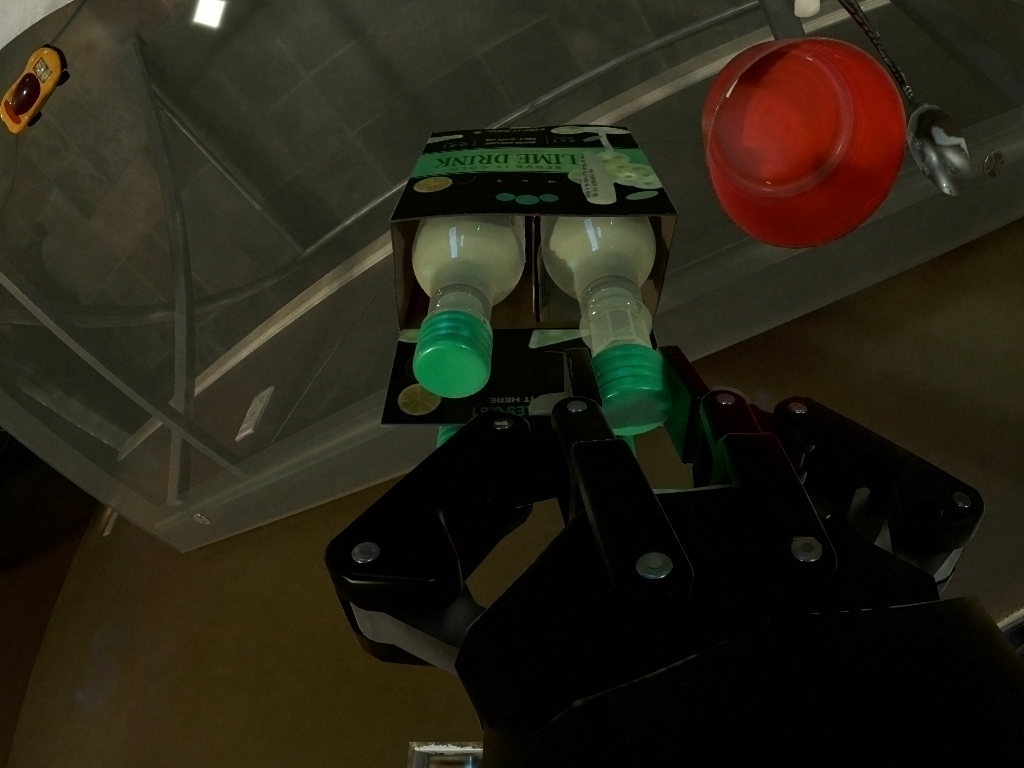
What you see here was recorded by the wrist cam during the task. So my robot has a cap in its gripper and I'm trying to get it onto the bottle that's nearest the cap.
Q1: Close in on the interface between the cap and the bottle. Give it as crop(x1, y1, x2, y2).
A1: crop(550, 310, 680, 440)
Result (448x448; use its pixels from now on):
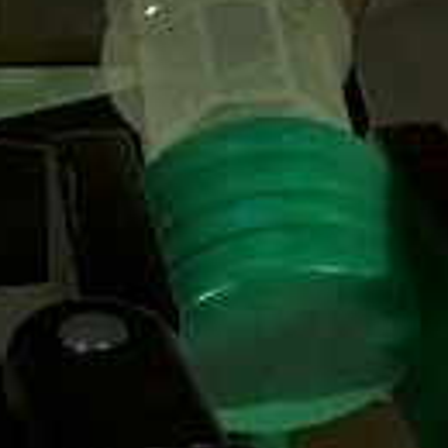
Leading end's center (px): (256, 204)
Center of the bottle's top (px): (250, 167)
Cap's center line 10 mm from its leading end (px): (271, 291)
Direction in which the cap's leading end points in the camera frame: [0.00, -0.79, 0.61]
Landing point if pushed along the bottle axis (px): (249, 169)
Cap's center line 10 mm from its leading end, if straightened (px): (271, 282)
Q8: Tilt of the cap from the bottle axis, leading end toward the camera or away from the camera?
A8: Toward
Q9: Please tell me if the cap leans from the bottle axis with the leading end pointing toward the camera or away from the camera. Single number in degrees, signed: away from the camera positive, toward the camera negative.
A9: -7
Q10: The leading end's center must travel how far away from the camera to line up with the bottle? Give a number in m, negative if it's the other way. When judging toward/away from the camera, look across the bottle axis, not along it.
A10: -0.0002
